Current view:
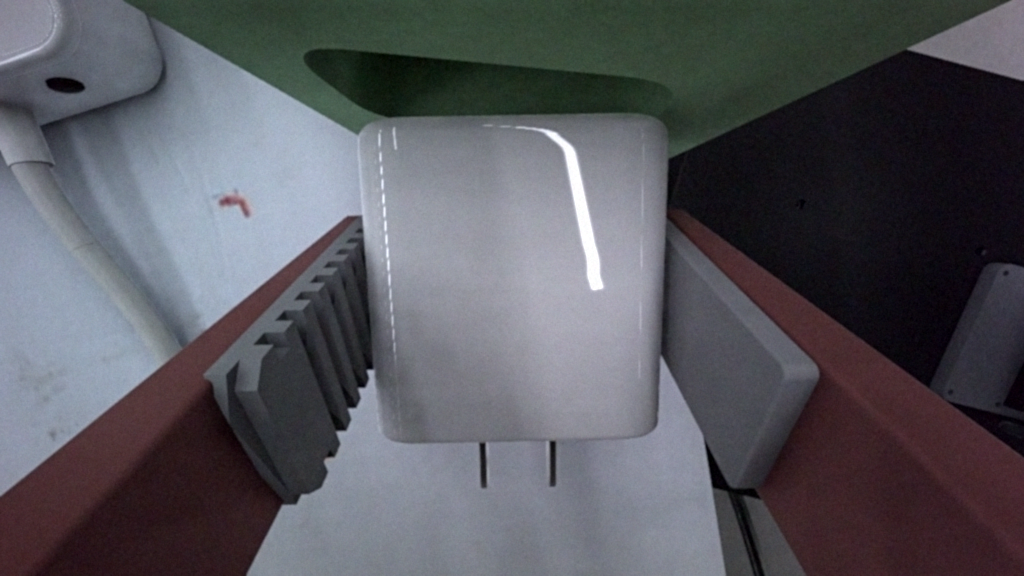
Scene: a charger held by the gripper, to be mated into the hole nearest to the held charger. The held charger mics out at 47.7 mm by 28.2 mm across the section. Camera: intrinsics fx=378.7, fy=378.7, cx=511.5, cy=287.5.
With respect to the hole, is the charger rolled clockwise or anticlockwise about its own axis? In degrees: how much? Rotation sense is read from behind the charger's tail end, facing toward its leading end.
clockwise, 1.4 deg
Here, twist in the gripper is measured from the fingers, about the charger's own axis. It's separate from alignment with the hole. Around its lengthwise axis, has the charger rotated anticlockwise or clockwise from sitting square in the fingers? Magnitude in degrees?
clockwise, 0.5 deg
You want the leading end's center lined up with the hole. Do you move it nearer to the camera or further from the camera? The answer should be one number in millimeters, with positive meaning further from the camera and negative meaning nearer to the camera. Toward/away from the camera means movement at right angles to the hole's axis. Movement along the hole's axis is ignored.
-2.6
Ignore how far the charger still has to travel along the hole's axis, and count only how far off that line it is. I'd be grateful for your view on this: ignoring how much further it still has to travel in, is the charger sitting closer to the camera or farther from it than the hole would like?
farther
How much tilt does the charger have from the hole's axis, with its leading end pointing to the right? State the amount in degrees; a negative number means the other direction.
-6.5
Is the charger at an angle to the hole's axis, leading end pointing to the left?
yes
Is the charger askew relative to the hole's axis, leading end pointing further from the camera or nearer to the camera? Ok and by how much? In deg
further, 1.7 deg
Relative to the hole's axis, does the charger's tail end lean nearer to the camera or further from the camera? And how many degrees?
nearer, 1.7 deg
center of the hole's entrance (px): [493, 105]
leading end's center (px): [512, 136]
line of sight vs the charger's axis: 75.9 deg
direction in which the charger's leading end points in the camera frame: [-0.02, -0.99, -0.14]
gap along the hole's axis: 3.8 mm
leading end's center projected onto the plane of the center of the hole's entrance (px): [514, 112]
